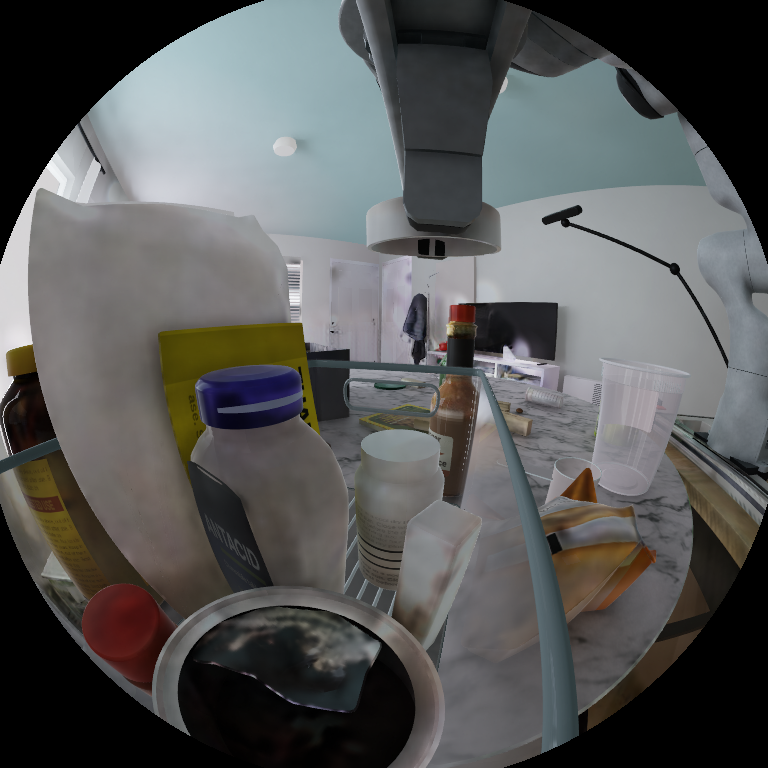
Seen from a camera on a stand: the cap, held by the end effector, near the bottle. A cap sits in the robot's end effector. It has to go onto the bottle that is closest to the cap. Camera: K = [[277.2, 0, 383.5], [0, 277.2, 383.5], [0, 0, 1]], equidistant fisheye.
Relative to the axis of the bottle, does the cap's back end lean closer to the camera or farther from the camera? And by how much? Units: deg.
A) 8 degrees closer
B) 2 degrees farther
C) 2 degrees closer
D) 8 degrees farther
A
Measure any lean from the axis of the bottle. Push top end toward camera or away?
away
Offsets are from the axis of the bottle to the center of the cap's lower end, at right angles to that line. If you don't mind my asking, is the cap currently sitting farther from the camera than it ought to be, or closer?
closer
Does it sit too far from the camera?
No.
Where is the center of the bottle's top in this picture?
[400, 443]
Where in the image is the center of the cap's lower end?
[434, 248]
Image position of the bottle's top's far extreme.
[402, 429]
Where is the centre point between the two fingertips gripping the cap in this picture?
[434, 250]
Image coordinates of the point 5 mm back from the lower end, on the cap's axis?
[433, 235]
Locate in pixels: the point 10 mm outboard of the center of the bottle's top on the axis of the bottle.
[401, 425]
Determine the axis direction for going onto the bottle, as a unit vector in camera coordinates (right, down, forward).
[-0.01, 0.98, 0.20]
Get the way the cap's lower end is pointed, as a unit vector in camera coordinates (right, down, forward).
[0.02, 0.94, 0.33]
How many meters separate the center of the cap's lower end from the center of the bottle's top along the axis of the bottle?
0.0870 m
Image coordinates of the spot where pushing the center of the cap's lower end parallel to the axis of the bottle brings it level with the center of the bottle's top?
[425, 478]
